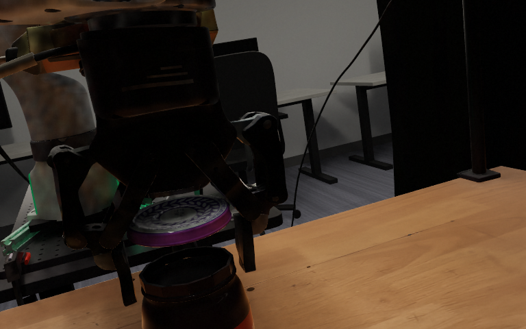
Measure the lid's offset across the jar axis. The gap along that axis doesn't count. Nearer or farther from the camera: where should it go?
nearer
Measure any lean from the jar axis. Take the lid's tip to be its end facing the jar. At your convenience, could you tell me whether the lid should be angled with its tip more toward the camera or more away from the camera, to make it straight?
Toward
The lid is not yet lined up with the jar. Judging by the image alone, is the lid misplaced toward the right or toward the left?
Toward the right
